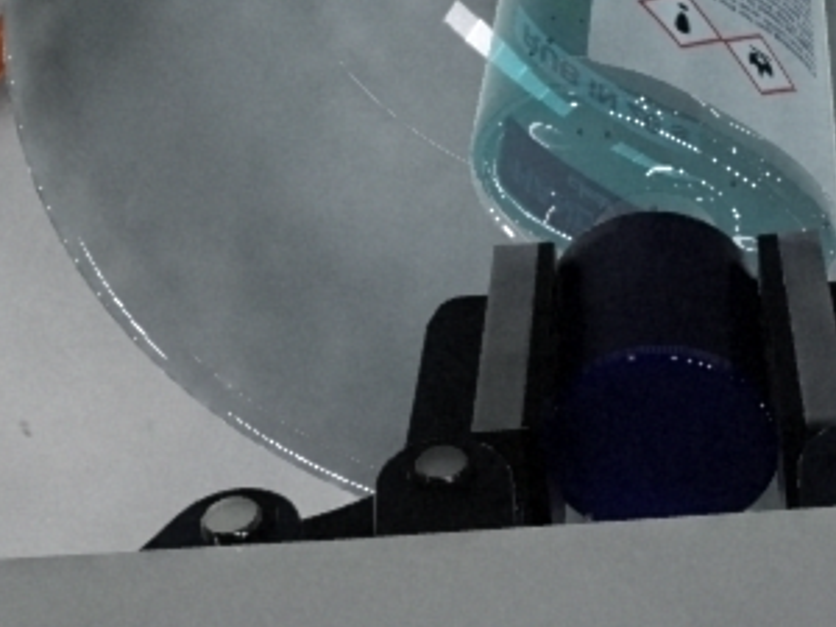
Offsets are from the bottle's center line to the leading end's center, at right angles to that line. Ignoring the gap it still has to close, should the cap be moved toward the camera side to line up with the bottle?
No
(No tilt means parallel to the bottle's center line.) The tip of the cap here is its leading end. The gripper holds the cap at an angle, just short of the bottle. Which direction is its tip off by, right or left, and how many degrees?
Left, 3.1 degrees
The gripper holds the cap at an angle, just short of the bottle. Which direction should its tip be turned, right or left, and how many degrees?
Right, 3.1 degrees
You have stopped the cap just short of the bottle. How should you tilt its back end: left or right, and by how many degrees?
Left, 3.1°
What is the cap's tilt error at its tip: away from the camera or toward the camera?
The tip is off by 6.0° away from the camera.
